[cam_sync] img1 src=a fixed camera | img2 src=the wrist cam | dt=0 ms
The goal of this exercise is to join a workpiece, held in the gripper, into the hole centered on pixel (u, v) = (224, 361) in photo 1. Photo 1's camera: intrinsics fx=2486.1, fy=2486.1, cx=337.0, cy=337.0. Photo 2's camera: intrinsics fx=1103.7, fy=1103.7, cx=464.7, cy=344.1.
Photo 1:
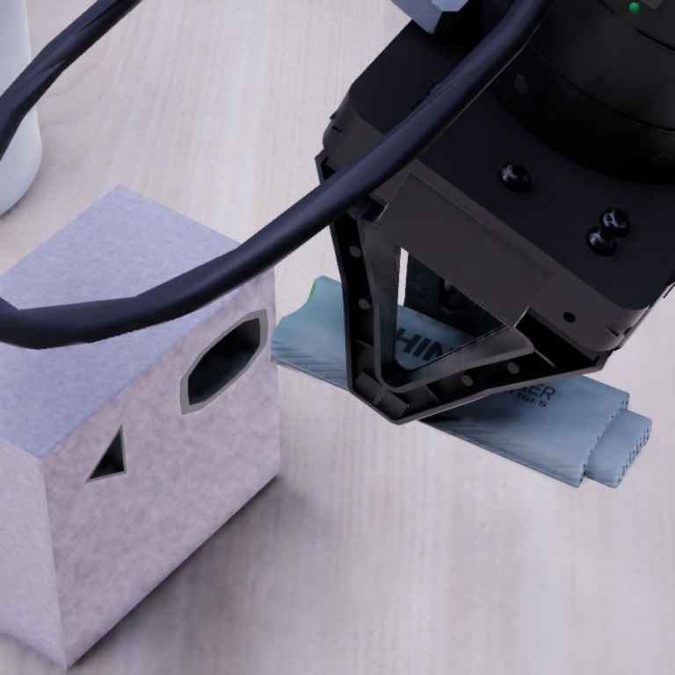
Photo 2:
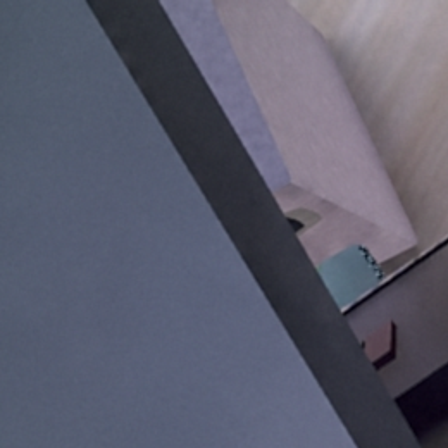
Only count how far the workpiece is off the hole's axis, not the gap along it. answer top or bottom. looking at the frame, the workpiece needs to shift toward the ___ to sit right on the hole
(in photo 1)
bottom
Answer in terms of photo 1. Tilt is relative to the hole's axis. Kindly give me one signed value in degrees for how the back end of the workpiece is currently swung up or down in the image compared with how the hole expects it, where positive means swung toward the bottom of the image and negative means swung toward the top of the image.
-4°
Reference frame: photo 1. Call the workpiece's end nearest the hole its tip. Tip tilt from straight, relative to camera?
7° toward the camera.
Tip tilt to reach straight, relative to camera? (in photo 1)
7° away from the camera.
